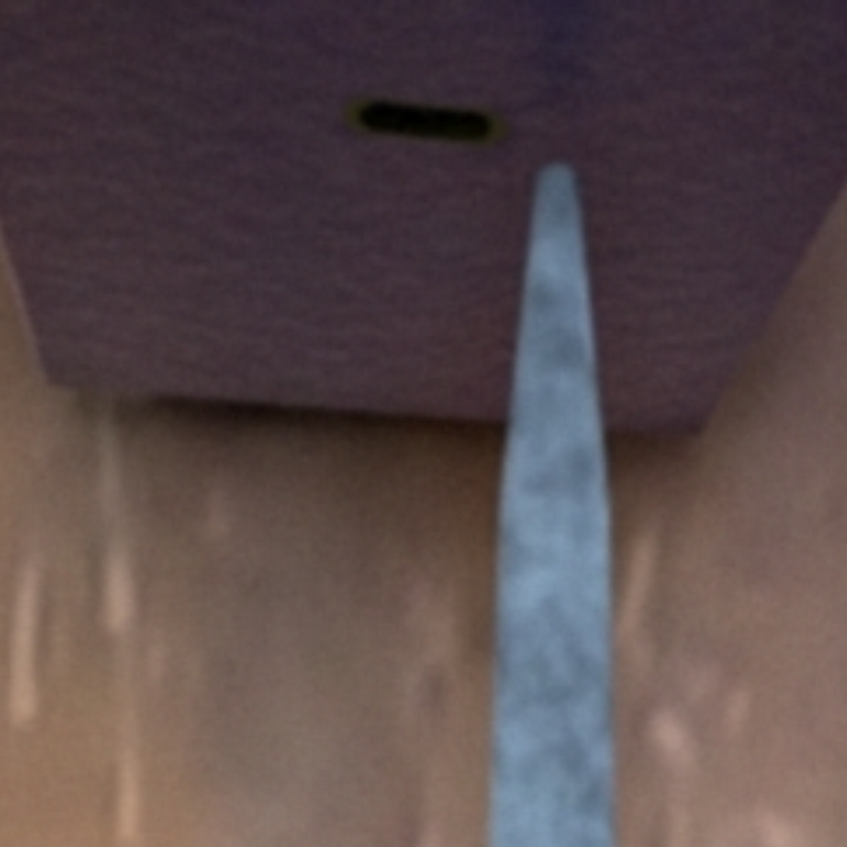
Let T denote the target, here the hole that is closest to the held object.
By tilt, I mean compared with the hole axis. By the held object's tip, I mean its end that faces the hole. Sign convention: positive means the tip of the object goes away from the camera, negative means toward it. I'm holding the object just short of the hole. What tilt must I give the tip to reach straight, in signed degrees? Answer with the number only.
-3

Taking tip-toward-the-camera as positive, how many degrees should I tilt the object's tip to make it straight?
3 degrees

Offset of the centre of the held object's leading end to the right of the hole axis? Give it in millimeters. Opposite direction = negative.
5.6

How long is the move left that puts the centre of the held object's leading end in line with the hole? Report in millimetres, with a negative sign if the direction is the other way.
5.6

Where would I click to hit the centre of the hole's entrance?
(425, 122)

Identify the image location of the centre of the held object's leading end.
(556, 176)

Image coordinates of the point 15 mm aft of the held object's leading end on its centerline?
(554, 587)

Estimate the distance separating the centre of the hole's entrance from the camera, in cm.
10.1 cm

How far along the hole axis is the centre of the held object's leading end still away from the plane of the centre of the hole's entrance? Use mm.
1.9 mm

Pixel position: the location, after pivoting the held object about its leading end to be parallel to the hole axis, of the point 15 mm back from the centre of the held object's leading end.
(549, 593)

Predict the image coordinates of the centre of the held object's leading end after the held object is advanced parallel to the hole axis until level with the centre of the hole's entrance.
(557, 120)
